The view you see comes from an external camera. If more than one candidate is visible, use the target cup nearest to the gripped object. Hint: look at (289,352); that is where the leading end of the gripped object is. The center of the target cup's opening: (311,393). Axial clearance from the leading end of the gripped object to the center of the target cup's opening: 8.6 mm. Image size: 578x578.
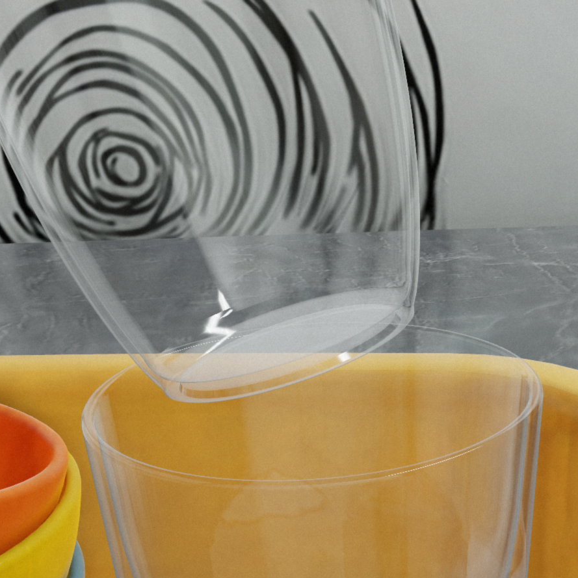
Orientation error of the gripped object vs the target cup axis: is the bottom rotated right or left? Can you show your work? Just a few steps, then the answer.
Bottom at (289,352)
50 mm back along its center line: (199,82)
If it were straight, that would be at (269,72)
The difference has a component of 71.1 px left
At about 5.9 px/mm, that's 71.1 / 5.9 = 12.1 mm
Its back end leans asin(12.1 / 50) = 14° that way, so its bottom points right
Answer: Right

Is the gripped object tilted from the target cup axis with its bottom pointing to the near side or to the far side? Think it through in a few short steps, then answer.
If it were straight, the gripped object would be seen about 71° from end-on
It's seen about 77° from end-on
Its back end leans 77 - 71 = 6° to the far side, so its bottom points to the near side
Answer: Near side

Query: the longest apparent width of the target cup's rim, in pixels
435 px

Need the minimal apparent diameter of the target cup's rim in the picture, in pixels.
153 px

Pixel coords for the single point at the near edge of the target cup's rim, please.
(318,479)

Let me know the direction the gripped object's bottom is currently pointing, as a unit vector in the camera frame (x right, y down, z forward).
[0.30, 0.91, 0.27]

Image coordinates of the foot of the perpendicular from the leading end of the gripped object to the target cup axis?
(308,348)

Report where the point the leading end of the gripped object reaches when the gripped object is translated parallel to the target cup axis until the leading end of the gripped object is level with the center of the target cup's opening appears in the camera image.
(293,397)
